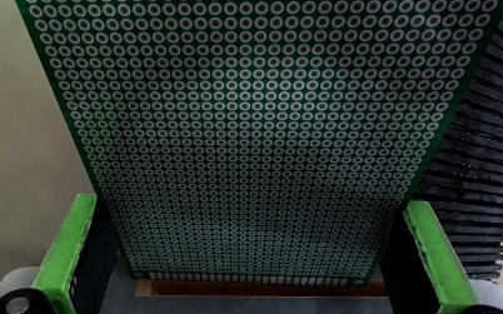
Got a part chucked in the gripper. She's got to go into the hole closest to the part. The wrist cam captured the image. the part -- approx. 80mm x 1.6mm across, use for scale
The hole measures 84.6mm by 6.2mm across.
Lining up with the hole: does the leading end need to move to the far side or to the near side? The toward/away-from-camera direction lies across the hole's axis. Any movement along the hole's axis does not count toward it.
Near side
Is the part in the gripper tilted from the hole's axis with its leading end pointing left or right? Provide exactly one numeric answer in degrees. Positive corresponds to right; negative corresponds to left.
-1
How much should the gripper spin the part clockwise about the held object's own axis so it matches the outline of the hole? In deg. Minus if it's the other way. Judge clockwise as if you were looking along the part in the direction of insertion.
-1
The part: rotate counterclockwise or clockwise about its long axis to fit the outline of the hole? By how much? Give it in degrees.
Counterclockwise, 1°
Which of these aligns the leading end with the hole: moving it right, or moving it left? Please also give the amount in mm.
Right, 9.5 mm
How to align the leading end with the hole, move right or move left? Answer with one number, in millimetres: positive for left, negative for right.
-9.5
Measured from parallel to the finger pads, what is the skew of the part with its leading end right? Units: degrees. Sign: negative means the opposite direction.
1
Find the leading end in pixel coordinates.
(246, 280)
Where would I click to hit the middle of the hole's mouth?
(274, 288)
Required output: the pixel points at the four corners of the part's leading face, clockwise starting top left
(132, 275), (365, 282), (366, 287), (131, 279)
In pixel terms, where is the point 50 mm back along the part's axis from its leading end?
(249, 187)
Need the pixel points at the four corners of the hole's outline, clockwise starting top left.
(152, 279), (400, 280), (403, 297), (150, 295)
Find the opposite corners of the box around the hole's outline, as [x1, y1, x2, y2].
[150, 279, 403, 297]
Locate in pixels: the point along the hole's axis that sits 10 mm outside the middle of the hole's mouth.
(275, 273)
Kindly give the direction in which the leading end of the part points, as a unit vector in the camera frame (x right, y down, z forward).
[0.05, 0.54, 0.84]
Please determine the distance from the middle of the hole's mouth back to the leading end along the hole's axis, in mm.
1.5 mm
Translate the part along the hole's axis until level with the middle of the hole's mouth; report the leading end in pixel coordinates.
(246, 282)
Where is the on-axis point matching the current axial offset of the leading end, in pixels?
(274, 286)
